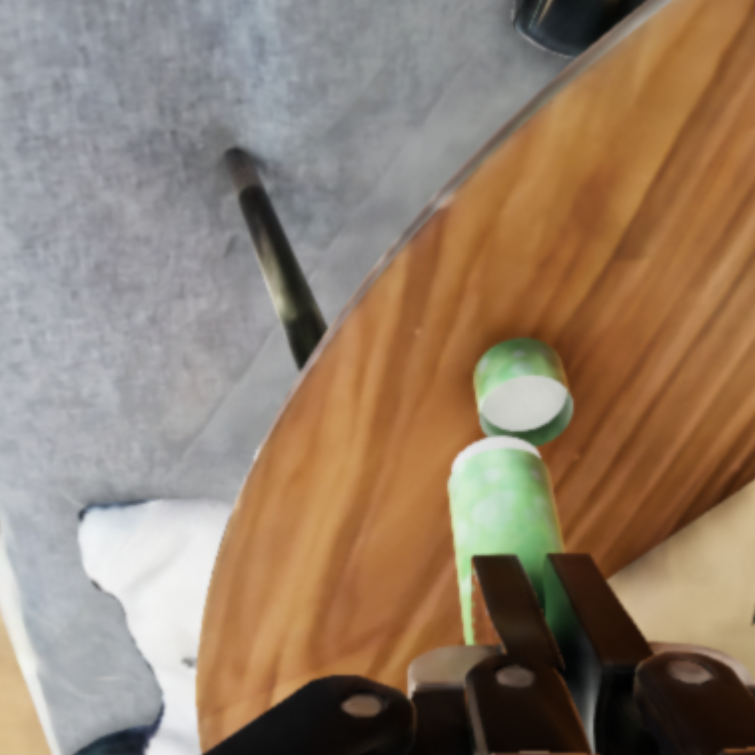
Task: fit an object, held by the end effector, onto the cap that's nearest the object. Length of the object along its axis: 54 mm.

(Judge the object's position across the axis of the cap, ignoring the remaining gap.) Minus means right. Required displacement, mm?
-7.4 mm
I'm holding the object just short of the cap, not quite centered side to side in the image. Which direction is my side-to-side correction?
Rightward.
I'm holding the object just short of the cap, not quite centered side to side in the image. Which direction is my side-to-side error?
Leftward.
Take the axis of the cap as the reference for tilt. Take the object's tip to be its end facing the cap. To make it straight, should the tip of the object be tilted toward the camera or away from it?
The tip should be tilted 7.5° away from the camera.
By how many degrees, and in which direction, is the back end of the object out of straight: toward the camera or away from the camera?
7.5°, away from the camera
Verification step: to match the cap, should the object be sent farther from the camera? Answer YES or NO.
YES
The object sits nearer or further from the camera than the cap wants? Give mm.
Nearer, 4.2 mm.
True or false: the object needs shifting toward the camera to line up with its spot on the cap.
False
